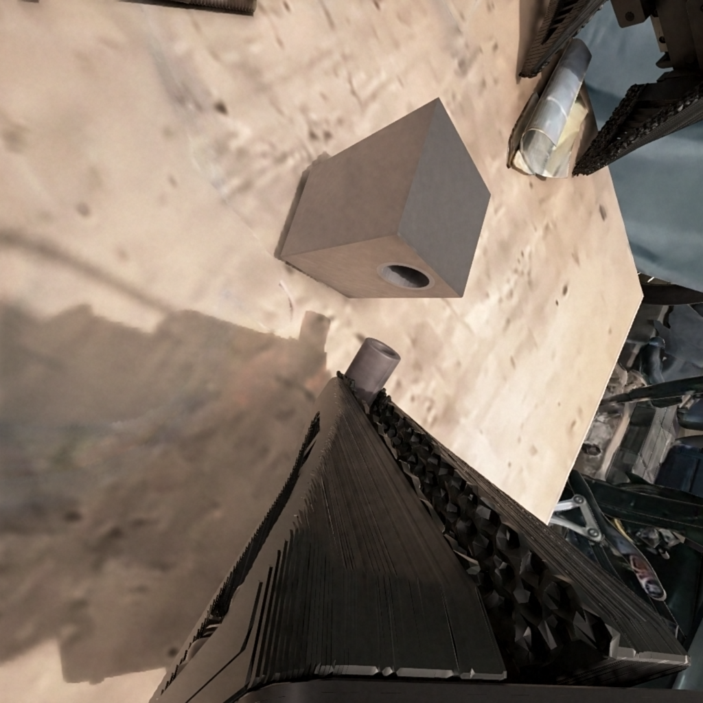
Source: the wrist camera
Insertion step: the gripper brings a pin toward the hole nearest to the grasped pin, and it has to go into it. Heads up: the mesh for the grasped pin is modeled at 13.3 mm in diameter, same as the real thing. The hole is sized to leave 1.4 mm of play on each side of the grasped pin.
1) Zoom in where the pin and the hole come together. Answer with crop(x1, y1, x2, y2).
crop(280, 200, 520, 440)
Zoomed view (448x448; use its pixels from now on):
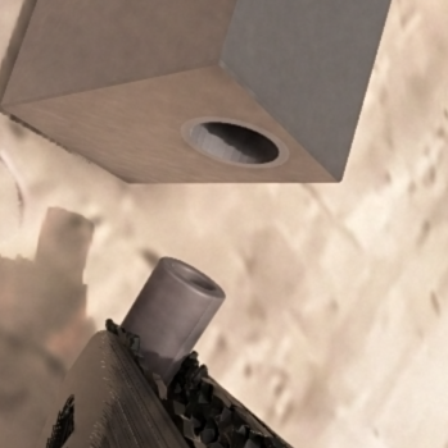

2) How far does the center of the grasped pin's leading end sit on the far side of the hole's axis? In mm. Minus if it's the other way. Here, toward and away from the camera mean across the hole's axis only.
+0.5

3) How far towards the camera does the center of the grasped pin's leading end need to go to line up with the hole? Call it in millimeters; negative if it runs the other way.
+0.5

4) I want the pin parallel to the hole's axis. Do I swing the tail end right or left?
right

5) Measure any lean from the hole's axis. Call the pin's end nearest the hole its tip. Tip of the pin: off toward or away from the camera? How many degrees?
Toward, 23°

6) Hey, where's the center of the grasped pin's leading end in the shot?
(194, 276)

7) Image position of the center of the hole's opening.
(233, 144)

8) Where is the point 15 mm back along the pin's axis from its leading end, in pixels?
(151, 344)

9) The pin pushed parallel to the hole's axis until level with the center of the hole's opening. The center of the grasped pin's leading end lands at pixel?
(233, 145)

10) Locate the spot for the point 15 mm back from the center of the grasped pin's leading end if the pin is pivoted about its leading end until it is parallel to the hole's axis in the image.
(169, 359)
